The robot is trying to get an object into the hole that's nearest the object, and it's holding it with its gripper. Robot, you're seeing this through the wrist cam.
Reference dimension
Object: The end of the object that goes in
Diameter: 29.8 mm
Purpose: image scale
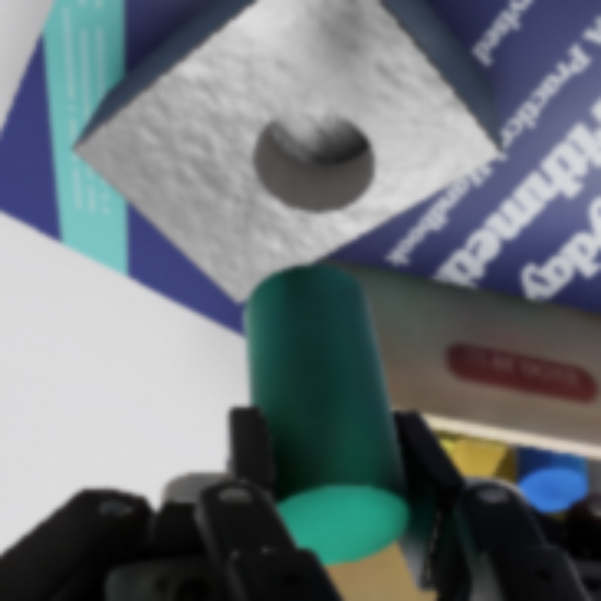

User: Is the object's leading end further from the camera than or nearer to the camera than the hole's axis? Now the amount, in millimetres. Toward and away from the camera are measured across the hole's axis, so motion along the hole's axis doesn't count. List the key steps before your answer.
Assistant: Leading end at [306, 310], hole at [313, 163]
Gap along the axis ≈ 37.3 mm
Pushed straight in, it lands at [322, 217]
Its miss has a component of 51.6 px further from the camera
Scale that way ≈ 3.09 px/mm
Offset = 51.6 / 3.09 = 16.7 mm
Final answer: Further, 16.7 mm
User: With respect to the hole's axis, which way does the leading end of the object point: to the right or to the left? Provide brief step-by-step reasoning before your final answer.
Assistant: Leading end at [306, 310]
50 mm back along its center line: [330, 485]
If it were straight, that would be at [272, 481]
The difference has a component of 57.4 px to the right
At about 5.04 px/mm, that's 57.4 / 5.04 = 11.4 mm
Its tail end leans asin(11.4 / 50) = 13° that way, so its leading end points to the left
Final answer: Left
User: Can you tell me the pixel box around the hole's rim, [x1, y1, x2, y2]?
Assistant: [253, 108, 375, 213]
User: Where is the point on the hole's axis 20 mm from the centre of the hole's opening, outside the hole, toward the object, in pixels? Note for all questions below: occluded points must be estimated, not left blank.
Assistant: [305, 207]
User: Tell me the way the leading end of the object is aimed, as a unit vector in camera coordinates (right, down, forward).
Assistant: [0.04, -0.68, 0.73]
